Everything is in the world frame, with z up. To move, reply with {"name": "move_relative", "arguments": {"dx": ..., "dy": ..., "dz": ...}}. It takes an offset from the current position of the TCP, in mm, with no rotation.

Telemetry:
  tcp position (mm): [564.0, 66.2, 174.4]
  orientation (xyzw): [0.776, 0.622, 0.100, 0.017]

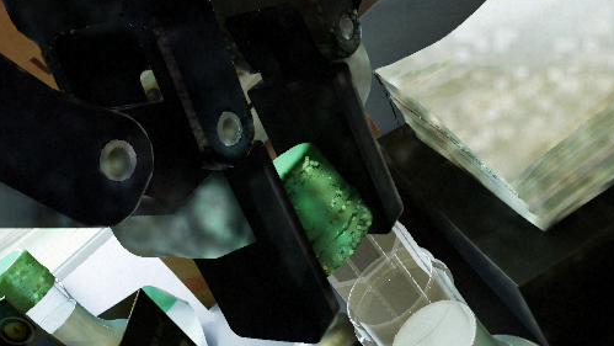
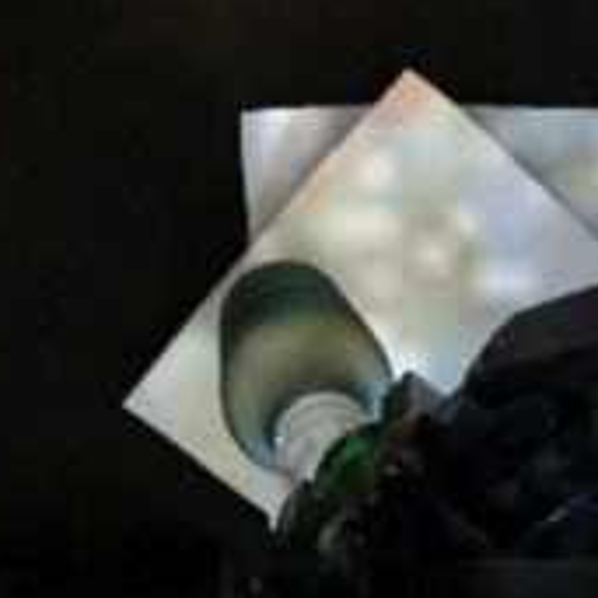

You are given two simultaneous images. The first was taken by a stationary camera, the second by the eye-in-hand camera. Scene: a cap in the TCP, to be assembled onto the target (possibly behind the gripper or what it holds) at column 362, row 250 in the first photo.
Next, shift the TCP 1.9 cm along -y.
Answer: {"name": "move_relative", "arguments": {"dx": 0.0, "dy": -19.0, "dz": 0.0}}
